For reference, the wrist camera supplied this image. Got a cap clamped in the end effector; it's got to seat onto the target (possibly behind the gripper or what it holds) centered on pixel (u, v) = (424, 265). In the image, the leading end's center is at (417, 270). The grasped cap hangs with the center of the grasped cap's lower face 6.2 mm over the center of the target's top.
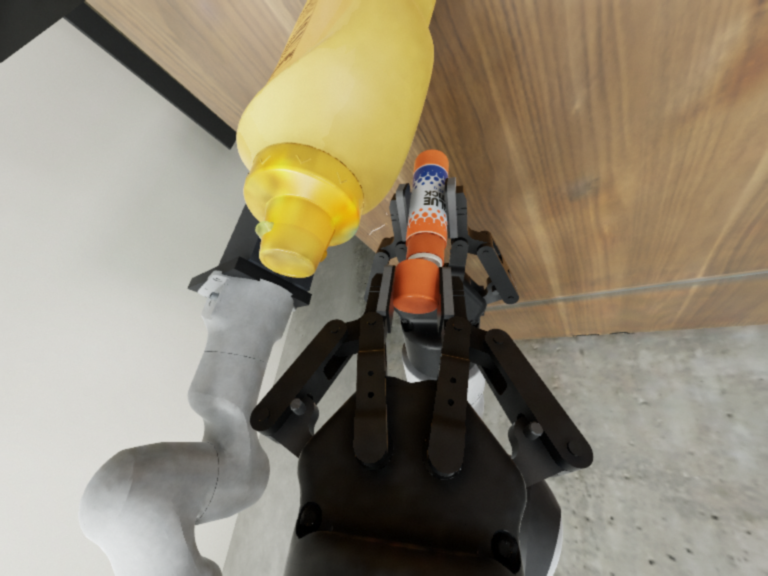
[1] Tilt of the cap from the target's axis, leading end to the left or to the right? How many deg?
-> 1° left
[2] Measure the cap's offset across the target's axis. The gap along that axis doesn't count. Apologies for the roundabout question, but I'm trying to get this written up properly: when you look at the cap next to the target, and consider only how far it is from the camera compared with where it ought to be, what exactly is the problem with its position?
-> It's too close to the camera
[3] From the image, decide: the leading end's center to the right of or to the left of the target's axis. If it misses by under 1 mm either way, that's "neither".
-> left
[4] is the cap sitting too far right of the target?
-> no
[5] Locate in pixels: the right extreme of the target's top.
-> (442, 266)
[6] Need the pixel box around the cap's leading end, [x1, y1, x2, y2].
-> [395, 258, 439, 280]
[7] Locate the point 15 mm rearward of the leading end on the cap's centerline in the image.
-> (415, 291)
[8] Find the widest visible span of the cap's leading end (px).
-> 44
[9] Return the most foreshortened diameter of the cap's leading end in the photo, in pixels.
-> 22
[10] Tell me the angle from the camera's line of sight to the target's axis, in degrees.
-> 59
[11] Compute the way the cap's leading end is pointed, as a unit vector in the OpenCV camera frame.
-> [0.10, -0.89, 0.43]
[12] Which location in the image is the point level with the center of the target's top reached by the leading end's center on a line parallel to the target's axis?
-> (417, 261)
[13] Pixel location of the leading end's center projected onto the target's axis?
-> (424, 274)
